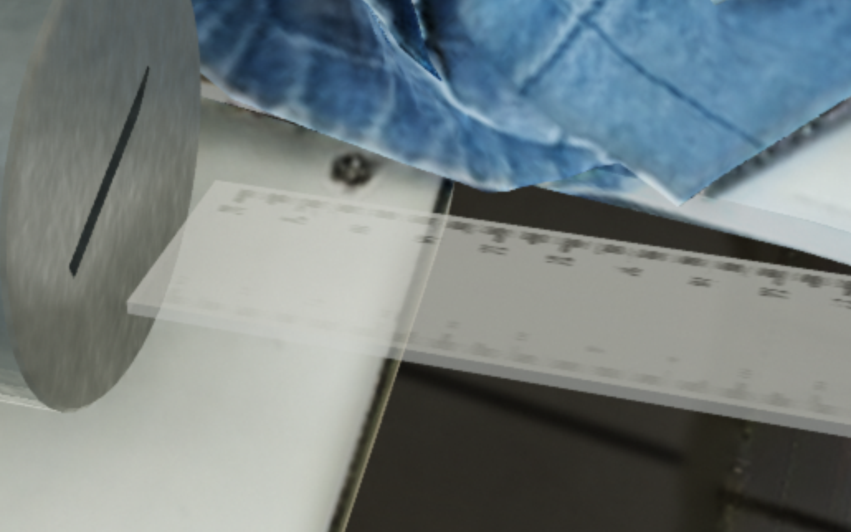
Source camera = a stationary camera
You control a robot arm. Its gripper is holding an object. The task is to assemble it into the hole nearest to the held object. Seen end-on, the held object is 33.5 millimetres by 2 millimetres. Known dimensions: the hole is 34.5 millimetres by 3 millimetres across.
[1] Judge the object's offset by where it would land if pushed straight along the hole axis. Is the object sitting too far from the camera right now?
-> Yes
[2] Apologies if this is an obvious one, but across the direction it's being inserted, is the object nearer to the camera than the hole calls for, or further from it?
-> further
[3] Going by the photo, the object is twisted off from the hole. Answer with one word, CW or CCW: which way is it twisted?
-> CW
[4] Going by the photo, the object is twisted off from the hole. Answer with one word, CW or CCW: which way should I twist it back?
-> CCW
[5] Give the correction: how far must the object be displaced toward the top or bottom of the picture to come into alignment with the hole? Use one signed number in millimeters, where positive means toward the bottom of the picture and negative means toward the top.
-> -9 mm
